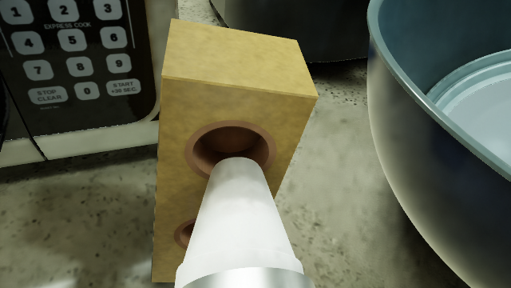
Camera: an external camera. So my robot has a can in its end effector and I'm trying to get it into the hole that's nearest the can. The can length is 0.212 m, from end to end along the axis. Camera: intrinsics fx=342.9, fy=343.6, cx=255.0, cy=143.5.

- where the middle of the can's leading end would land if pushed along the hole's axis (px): (236, 161)

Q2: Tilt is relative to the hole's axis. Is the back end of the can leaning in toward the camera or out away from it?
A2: away

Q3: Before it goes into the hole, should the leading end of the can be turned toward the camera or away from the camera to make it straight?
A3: away
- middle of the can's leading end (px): (236, 168)
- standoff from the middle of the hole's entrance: 3.6 mm
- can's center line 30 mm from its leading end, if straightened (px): (242, 242)

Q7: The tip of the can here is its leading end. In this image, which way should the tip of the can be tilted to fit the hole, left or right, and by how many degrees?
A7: Left, 1.5 degrees

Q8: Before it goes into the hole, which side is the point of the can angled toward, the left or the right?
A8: It's angled toward the right.

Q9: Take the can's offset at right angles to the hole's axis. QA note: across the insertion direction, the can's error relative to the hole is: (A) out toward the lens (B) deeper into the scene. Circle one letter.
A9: B
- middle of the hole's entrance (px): (231, 154)
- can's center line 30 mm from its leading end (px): (240, 246)
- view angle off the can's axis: 51.2°
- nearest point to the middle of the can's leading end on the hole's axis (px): (231, 161)
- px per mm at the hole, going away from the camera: 1.9
